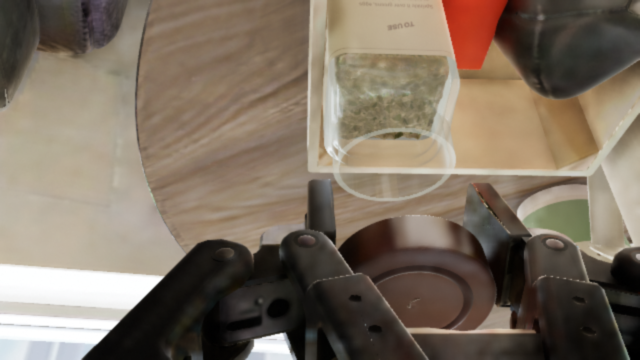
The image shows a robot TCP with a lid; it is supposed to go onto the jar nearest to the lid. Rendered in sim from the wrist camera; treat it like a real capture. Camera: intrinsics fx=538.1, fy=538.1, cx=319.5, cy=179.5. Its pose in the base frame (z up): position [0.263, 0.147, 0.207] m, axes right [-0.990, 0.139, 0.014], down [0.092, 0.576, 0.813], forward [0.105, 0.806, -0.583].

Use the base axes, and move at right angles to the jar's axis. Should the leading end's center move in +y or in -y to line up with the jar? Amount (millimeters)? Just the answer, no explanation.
-y, 5 mm

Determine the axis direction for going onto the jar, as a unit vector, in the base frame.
[0.00, 0.00, -1.00]

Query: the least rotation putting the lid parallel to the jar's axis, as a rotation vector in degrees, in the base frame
[-16, 2, 0]

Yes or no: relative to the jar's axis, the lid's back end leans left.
No

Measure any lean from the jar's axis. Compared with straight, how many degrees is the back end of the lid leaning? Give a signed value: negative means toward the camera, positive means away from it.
-16°

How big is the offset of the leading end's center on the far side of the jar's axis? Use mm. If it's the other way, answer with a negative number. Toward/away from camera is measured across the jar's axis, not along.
+5

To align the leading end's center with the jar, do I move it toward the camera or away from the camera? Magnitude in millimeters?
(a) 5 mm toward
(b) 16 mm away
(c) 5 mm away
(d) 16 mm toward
a

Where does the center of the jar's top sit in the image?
(393, 167)

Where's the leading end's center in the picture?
(406, 271)

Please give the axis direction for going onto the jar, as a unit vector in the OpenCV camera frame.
[-0.01, -0.81, 0.58]

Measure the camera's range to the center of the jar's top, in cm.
17.1 cm

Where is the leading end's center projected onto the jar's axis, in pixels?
(405, 263)

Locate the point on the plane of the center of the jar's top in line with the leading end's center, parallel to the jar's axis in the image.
(395, 176)

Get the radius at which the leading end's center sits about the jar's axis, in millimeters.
5 mm
